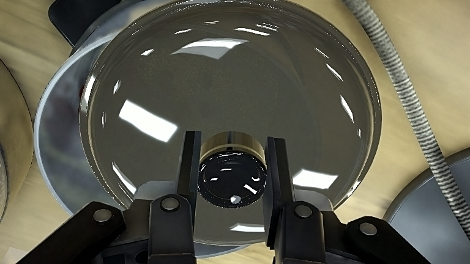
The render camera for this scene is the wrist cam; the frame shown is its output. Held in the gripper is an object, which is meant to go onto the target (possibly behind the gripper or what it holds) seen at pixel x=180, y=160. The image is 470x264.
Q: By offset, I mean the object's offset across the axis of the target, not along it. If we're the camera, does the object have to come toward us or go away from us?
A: away from us
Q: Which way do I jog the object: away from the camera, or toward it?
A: away
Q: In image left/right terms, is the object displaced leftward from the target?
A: No
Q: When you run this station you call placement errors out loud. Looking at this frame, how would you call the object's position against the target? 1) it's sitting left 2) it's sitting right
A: 2
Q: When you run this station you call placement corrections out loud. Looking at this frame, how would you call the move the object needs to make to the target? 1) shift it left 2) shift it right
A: 1
